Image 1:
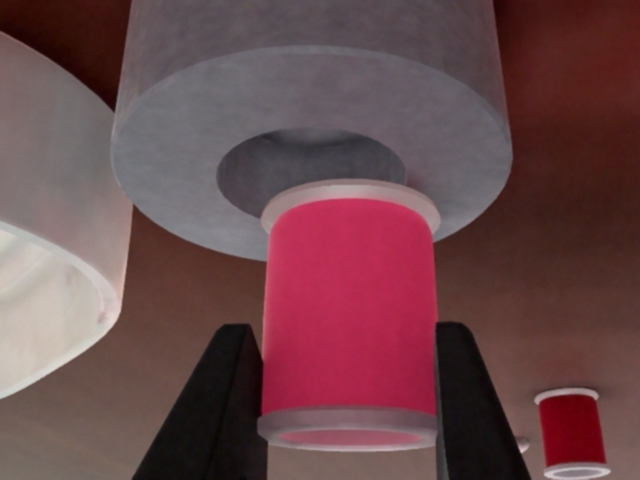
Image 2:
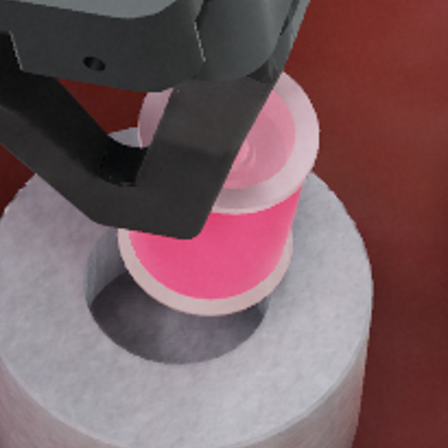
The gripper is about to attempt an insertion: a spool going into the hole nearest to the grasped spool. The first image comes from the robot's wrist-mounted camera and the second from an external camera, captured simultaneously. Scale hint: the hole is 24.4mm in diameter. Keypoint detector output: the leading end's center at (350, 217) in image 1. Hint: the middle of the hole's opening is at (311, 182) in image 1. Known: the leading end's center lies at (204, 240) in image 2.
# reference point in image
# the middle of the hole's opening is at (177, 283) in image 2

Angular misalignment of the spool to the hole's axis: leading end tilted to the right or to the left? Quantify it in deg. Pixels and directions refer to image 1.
1° right
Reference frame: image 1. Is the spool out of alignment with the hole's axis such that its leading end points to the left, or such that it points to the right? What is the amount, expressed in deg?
1° right
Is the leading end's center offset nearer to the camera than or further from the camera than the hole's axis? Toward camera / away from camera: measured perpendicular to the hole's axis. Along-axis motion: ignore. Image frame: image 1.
Further
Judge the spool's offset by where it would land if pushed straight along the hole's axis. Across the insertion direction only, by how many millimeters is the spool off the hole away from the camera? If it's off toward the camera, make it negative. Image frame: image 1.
+1.5 mm
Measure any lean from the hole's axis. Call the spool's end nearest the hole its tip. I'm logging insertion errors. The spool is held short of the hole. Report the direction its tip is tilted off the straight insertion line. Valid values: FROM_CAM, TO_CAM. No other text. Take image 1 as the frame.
TO_CAM
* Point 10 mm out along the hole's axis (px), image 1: (311, 252)
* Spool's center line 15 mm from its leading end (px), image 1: (350, 331)
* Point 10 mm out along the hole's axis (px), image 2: (179, 241)
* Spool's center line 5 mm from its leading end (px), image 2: (208, 221)
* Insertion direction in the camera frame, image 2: [-0.01, 0.54, 0.84]
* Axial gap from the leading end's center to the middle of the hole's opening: 4.3 mm
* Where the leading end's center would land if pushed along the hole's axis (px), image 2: (203, 258)
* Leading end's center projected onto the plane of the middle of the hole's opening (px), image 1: (349, 188)
